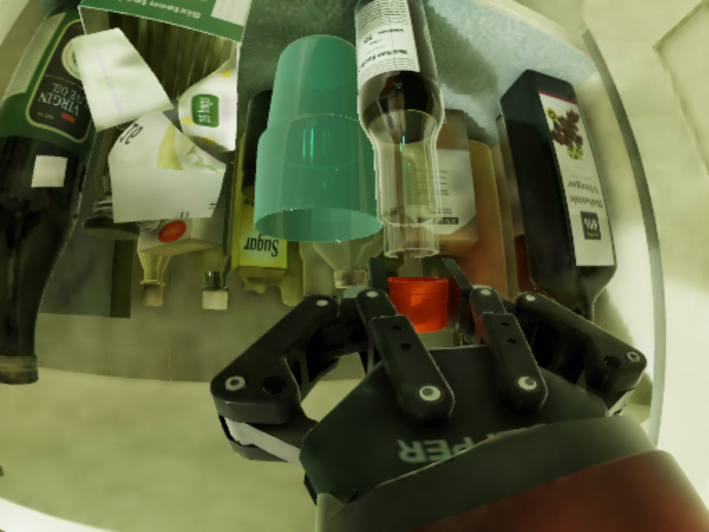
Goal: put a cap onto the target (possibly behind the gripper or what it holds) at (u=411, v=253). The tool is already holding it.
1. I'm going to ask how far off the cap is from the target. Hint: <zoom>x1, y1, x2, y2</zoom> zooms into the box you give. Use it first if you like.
<zoom>330, 220, 470, 360</zoom>
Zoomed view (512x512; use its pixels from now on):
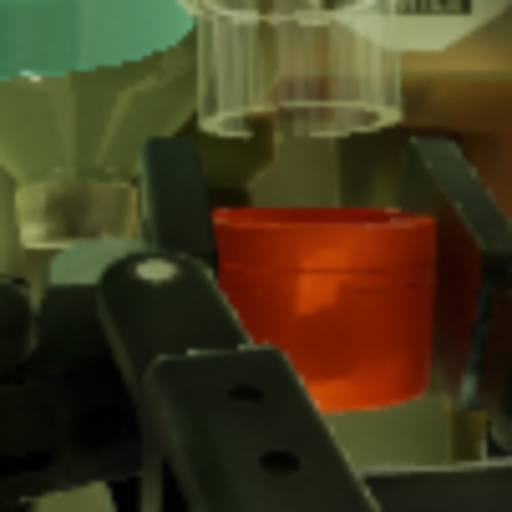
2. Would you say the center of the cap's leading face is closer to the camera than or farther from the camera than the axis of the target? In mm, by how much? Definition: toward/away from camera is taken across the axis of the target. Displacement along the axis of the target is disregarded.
Unclear from this view: somewhere between 6 mm closer and 10 mm farther. A closer look or another angle would help.
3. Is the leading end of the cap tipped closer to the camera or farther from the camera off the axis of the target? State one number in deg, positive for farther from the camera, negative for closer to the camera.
-10
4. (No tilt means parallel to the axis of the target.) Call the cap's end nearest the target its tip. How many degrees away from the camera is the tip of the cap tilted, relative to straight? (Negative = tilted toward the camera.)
-10°
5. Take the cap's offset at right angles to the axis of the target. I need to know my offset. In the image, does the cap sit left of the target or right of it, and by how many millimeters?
Right of it, 1 mm
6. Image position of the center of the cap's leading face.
(313, 215)
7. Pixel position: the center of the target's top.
(301, 121)
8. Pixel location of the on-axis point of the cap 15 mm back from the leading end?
(311, 330)
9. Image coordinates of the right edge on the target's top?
(403, 116)
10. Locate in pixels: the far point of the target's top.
(302, 138)
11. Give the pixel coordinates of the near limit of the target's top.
(299, 102)
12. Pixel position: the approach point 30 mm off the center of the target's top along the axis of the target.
(310, 358)
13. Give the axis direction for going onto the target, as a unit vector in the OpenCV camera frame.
[-0.02, -0.99, 0.14]
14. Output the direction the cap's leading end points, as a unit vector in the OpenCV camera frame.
[0.00, -1.00, -0.04]
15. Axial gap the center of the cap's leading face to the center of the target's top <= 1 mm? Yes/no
No
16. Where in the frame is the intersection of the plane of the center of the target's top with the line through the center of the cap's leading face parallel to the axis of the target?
(308, 125)
